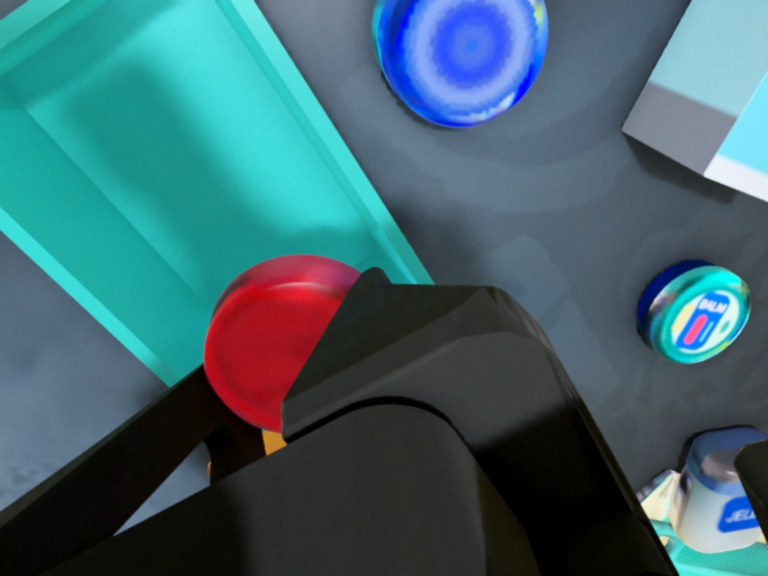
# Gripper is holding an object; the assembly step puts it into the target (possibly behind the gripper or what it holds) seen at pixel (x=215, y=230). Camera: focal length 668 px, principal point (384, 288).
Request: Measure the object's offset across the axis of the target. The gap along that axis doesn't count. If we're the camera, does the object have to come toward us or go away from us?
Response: toward us
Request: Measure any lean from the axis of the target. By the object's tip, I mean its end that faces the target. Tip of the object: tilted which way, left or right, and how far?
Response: 7° to the right
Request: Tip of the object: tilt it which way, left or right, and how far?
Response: 7° to the left
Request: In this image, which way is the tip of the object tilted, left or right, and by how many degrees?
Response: Right, 7 degrees
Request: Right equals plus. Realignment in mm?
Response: -15 mm
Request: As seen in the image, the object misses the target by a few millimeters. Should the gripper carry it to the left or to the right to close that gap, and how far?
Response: To the left, 15 mm
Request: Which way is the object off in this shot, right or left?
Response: It's off to the right.
